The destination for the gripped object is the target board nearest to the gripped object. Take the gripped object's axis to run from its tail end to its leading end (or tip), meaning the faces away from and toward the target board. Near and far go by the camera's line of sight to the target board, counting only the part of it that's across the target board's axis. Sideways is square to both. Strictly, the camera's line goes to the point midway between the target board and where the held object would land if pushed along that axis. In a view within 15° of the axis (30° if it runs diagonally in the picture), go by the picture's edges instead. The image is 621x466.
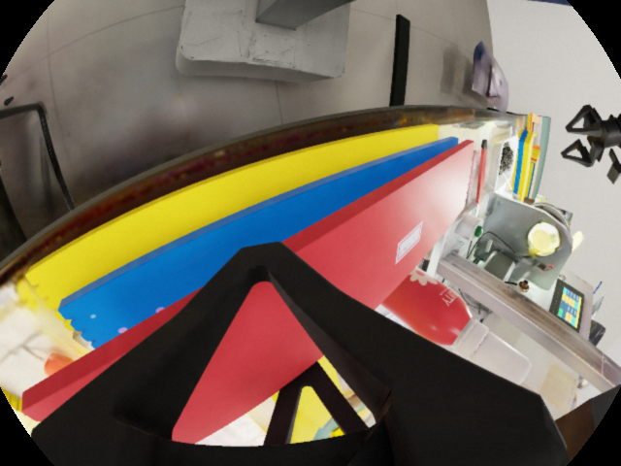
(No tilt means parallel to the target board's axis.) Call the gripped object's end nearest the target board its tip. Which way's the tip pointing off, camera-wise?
Toward the camera.
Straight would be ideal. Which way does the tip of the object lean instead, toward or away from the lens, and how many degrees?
Toward the lens, 6°
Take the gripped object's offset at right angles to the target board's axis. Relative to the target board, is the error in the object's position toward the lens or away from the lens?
Toward the lens
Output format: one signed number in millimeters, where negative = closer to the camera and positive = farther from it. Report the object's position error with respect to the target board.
-3.3
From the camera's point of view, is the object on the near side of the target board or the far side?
The near side.
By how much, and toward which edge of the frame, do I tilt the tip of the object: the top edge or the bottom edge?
6° toward the top edge
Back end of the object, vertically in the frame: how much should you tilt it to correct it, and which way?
6°, down
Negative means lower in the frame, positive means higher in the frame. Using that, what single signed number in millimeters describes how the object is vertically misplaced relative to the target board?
+3.5 mm
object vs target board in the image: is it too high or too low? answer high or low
high
